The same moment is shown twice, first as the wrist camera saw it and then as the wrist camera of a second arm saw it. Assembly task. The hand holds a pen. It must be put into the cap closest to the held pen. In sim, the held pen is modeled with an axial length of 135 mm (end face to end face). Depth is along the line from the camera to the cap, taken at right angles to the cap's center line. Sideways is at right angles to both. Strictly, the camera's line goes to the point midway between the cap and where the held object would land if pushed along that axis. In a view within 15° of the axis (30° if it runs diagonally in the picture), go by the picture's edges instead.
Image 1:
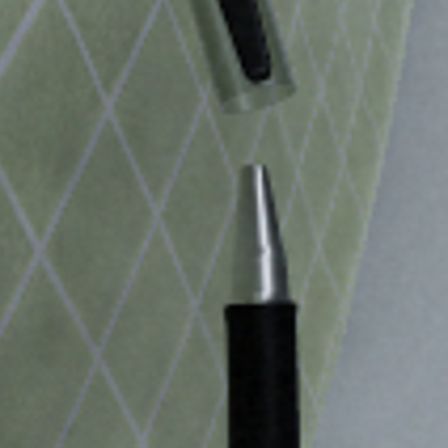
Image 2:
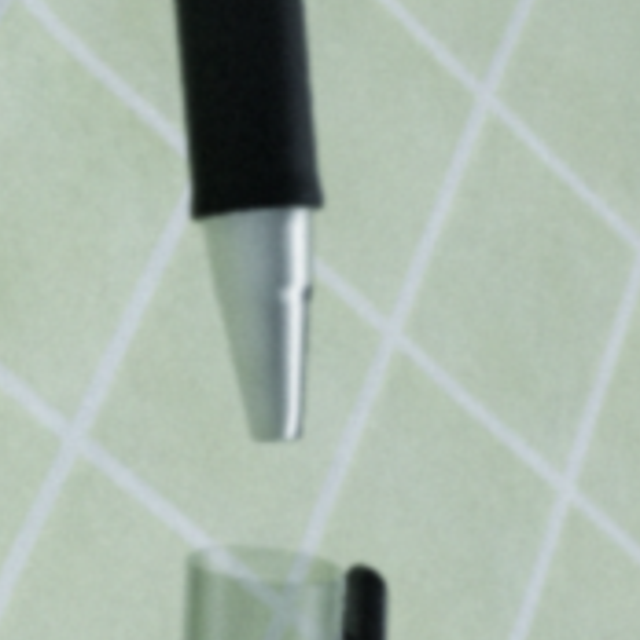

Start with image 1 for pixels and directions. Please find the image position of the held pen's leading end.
[252, 166]
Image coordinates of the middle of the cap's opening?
[258, 99]
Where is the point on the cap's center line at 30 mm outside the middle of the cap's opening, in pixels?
[321, 355]
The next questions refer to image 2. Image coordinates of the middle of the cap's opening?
[263, 564]
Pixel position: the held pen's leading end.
[276, 441]
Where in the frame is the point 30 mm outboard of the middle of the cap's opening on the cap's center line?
[293, 107]
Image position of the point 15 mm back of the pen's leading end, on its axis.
[257, 220]
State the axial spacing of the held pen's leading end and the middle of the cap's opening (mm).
7.8
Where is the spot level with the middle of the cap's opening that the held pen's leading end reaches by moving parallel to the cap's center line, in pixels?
[269, 553]
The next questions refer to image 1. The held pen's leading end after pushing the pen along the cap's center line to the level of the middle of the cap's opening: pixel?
[235, 101]
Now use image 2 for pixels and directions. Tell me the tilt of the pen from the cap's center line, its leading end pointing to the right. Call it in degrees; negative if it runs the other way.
8
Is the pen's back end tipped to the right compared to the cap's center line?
No
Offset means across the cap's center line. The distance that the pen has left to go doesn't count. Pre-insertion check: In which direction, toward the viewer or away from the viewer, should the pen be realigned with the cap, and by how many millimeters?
Toward the viewer, 3.2 mm
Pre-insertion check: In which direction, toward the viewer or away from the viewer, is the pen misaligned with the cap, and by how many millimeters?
Away from the viewer, 3.2 mm
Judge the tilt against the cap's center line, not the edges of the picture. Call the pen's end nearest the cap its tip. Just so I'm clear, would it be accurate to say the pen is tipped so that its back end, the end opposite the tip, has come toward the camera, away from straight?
No
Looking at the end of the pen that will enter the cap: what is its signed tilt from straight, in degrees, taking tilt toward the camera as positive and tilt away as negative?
8°
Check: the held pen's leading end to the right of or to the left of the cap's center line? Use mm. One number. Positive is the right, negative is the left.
0.3
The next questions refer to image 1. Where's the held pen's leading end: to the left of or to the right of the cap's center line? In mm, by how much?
2.6 mm left
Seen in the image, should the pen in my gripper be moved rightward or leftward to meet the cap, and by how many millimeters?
Rightward, 2.6 mm
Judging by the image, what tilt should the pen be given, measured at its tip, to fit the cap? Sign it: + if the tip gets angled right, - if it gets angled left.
-11°
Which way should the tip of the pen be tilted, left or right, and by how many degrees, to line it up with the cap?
Left, 11 degrees
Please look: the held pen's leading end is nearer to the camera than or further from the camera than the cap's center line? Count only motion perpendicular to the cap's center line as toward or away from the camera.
Nearer
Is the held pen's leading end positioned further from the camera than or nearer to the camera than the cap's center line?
Nearer
